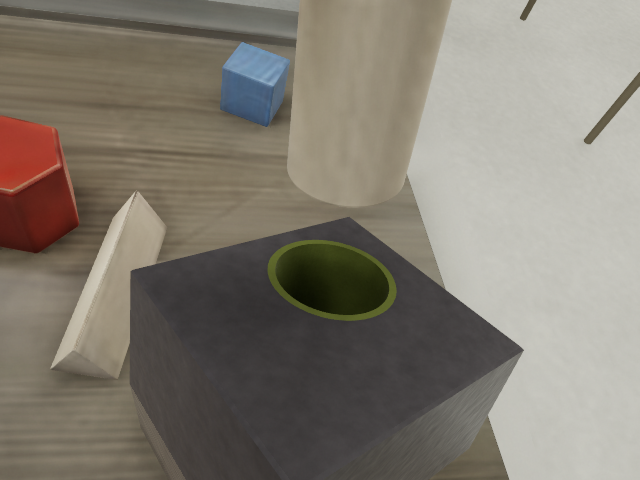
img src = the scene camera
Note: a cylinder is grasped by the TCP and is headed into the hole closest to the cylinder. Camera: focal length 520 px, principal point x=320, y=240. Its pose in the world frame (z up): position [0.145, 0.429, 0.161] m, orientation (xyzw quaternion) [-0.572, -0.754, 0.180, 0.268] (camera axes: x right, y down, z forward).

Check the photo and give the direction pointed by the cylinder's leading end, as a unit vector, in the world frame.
[0.18, 0.13, -0.98]
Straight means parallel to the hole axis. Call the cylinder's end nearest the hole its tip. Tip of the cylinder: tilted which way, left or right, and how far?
3.6° to the right
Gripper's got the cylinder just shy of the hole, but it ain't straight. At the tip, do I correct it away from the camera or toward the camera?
Toward
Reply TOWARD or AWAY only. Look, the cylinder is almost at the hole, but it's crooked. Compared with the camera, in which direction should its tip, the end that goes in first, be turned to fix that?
TOWARD
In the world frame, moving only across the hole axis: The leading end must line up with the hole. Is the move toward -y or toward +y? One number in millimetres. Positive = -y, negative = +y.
-3.6
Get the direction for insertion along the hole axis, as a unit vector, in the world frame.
[0.36, 0.06, -0.93]
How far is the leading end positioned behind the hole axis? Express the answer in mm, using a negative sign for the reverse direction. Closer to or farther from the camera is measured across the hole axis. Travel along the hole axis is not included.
-0.9
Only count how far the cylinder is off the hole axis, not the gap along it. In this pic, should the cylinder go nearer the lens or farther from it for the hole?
Farther
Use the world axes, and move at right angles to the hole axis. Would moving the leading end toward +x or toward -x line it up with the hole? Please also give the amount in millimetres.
-x, 0.7 mm
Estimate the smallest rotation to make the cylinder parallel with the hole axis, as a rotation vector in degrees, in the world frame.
[-4, -11, -2]
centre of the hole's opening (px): x=332, y=276
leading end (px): x=345, y=172
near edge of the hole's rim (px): x=324, y=312
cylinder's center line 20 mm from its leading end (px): x=357, y=99
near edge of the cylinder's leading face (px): x=336, y=208
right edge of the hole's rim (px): x=389, y=290
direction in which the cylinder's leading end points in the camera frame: [-0.10, 0.74, 0.67]
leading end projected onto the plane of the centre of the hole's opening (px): x=320, y=274
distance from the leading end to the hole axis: 3.7 mm
